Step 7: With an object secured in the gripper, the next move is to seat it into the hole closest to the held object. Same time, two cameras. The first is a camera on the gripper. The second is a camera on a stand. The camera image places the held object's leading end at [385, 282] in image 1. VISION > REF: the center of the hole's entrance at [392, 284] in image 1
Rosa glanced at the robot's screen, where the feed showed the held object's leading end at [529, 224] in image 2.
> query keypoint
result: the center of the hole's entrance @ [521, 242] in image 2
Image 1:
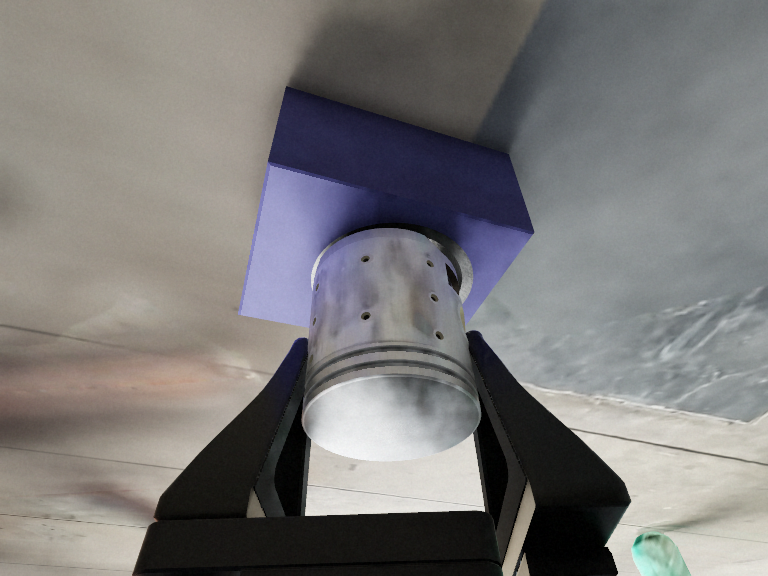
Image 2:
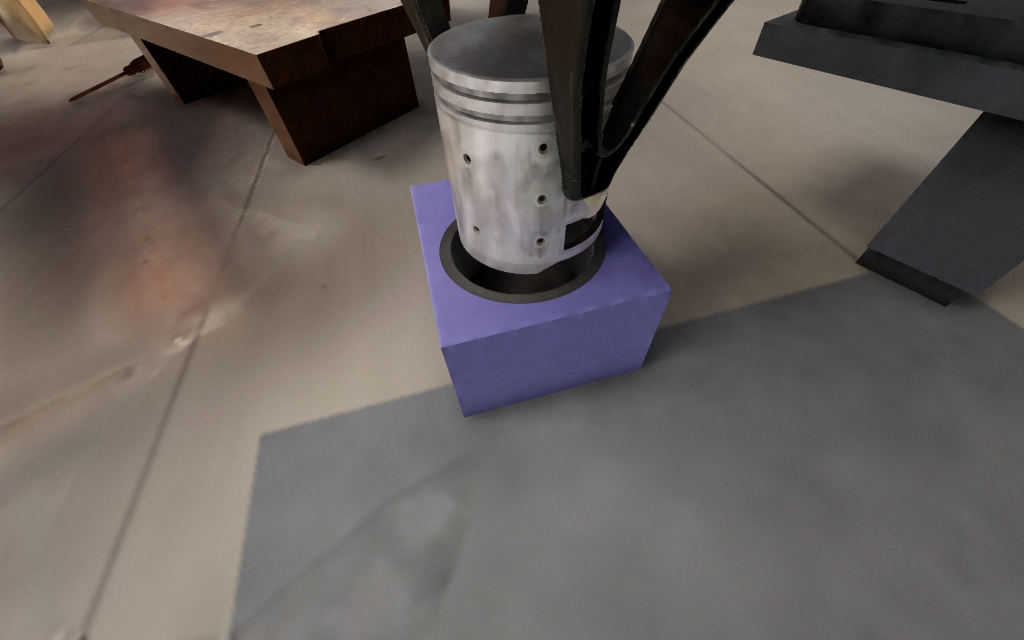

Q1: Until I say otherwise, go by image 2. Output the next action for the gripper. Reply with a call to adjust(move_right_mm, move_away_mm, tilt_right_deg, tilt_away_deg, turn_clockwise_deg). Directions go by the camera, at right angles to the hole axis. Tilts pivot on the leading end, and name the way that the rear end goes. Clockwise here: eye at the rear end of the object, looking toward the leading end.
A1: adjust(-3.0, -5.4, -1, 0, 0)
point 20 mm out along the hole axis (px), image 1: [393, 324]
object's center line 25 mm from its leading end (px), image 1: [387, 334]
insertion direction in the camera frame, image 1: [-0.02, -0.74, 0.67]
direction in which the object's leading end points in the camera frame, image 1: [-0.03, -0.74, 0.68]
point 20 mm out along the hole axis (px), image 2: [520, 195]
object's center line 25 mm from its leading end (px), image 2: [529, 163]
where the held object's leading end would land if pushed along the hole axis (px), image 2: [529, 232]
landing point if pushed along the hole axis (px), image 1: [385, 275]
